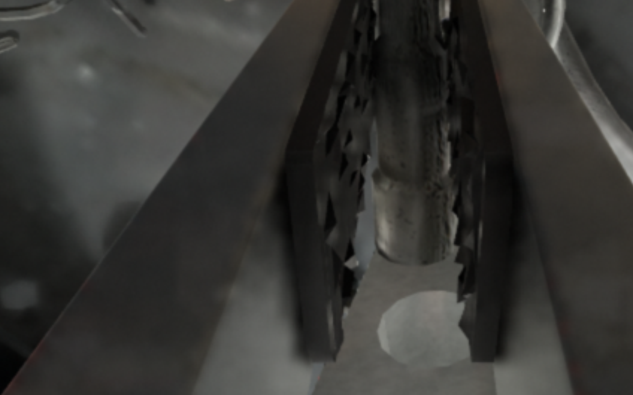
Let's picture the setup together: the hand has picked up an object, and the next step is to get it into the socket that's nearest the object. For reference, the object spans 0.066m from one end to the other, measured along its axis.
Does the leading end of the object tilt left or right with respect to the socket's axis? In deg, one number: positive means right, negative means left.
-4
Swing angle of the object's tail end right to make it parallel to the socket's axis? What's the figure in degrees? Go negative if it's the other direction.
-4
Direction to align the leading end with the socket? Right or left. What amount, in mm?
right, 1.3 mm
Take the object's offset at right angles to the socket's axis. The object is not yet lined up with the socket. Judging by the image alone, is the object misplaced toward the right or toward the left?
Toward the left
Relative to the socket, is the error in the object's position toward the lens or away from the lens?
Away from the lens
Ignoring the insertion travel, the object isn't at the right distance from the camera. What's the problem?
It's too far from the camera.
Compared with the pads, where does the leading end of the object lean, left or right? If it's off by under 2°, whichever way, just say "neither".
neither
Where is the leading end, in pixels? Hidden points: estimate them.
(415, 242)
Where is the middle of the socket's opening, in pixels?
(433, 326)
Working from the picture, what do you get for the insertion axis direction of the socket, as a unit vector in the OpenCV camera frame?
[0.09, 0.89, 0.46]
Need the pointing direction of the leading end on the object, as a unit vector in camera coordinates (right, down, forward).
[0.02, 0.89, 0.46]
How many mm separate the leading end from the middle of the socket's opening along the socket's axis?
14.2 mm
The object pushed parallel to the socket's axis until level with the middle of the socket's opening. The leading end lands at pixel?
(423, 306)
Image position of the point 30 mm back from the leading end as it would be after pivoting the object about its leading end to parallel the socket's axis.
(395, 77)
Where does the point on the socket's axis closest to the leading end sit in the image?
(425, 261)
